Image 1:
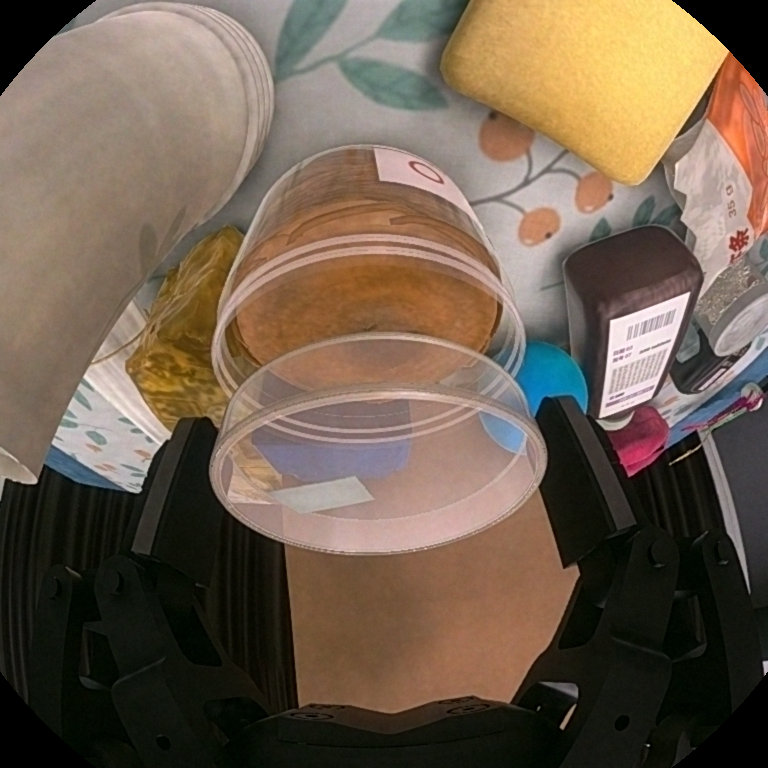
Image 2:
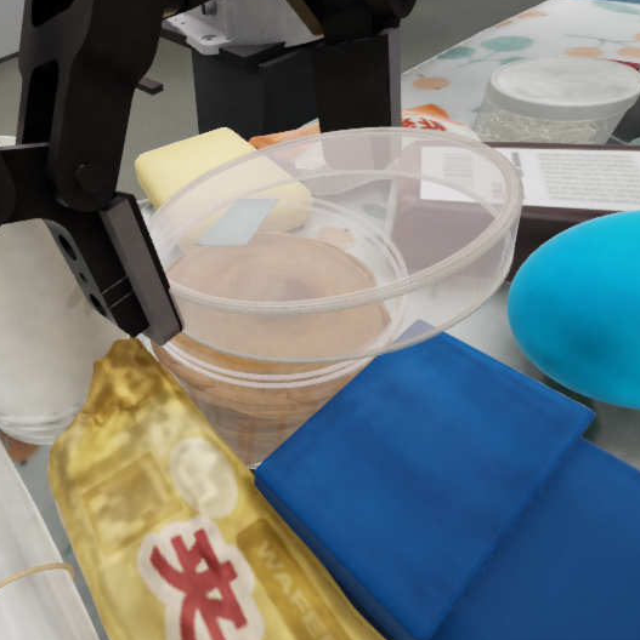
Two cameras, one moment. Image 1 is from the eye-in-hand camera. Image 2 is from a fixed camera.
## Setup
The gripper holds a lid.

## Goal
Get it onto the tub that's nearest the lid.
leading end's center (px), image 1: (378, 460)
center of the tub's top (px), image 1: (370, 383)
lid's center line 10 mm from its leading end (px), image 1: (379, 492)
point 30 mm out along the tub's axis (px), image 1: (378, 499)
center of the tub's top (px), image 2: (261, 267)
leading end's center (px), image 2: (304, 247)
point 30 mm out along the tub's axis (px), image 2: (264, 184)
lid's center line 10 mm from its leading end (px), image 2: (300, 214)
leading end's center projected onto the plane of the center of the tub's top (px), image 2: (299, 287)
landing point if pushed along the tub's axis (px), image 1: (374, 408)
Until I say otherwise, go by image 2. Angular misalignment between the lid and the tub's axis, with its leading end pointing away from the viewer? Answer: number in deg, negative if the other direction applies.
-8
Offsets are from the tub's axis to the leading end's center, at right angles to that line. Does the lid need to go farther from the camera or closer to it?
Farther from the camera, by 8 mm.
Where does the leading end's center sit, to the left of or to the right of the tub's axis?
right
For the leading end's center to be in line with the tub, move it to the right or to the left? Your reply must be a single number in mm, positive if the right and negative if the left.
-11
